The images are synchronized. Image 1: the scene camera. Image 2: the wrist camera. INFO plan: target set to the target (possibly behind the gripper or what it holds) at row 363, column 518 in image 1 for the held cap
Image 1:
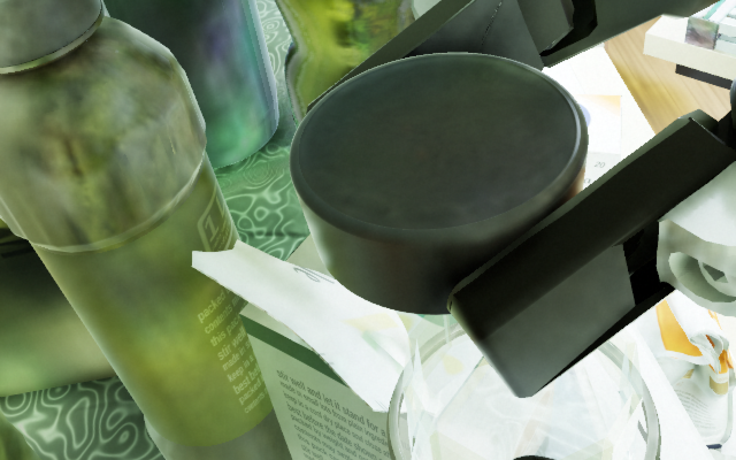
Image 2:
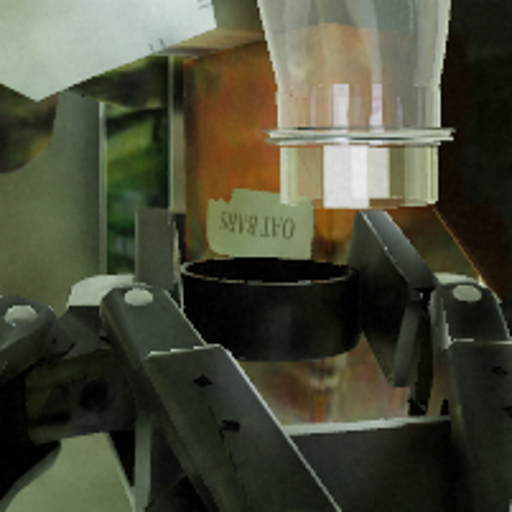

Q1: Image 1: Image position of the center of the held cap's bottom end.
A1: [443, 214]

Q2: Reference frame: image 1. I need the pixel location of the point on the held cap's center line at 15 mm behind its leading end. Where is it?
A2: [434, 134]

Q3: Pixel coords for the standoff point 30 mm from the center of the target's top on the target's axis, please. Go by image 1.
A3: [516, 210]

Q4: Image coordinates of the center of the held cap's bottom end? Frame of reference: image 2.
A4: [268, 267]

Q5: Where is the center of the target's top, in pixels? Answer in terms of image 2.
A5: [359, 202]

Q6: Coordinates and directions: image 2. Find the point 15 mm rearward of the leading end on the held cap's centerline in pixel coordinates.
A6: [266, 338]

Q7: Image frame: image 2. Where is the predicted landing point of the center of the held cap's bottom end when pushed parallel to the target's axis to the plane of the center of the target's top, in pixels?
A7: [268, 204]

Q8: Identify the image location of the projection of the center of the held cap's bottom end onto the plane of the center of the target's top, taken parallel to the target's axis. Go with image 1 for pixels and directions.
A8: [449, 274]

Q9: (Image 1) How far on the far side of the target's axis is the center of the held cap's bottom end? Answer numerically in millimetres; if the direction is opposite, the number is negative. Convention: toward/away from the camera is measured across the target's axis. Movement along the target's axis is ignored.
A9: 17.3

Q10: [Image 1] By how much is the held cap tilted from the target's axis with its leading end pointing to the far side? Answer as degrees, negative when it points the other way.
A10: 0.2
